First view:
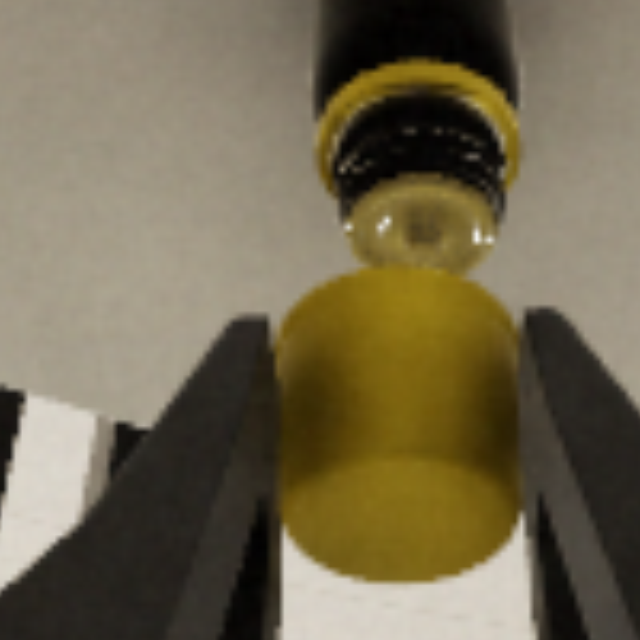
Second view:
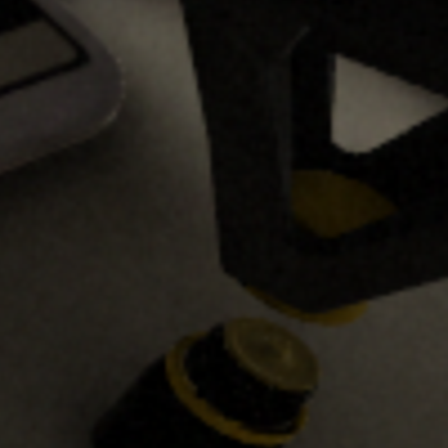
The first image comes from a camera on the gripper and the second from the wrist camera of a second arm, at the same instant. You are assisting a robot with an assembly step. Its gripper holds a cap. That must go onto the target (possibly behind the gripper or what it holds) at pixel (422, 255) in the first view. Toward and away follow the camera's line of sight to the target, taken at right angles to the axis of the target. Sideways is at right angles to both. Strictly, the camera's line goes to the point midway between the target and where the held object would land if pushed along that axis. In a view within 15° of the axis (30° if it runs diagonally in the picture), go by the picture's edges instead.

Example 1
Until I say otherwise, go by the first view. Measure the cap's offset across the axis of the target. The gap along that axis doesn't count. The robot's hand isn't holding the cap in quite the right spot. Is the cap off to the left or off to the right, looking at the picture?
It's off to the left.
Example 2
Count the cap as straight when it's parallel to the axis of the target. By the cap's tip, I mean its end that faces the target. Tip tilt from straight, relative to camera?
3° away from the camera.
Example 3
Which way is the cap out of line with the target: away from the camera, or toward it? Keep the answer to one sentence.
It is out of line toward the camera.
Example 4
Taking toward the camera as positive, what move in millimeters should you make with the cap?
-6.7 mm
